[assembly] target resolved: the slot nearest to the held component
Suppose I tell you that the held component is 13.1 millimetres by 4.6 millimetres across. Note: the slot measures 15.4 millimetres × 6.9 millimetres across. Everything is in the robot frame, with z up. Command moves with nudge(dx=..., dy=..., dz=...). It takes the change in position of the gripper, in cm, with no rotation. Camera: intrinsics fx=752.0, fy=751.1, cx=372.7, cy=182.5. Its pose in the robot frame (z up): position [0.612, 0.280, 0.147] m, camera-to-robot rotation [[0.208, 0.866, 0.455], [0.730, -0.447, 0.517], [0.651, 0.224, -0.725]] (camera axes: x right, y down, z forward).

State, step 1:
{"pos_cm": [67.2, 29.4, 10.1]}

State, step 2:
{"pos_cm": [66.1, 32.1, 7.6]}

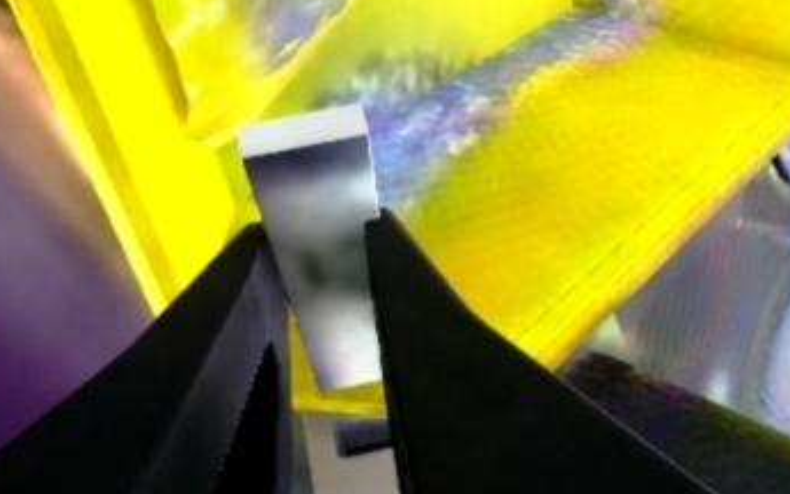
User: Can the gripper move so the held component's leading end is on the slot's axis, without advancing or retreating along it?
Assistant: nudge(dx=0.2, dy=-0.1, dz=0.3)
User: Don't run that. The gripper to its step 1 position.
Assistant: nudge(dx=1.1, dy=-2.7, dz=2.5)
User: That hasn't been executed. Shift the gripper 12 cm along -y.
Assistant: nudge(dx=0.0, dy=-12.0, dz=0.0)
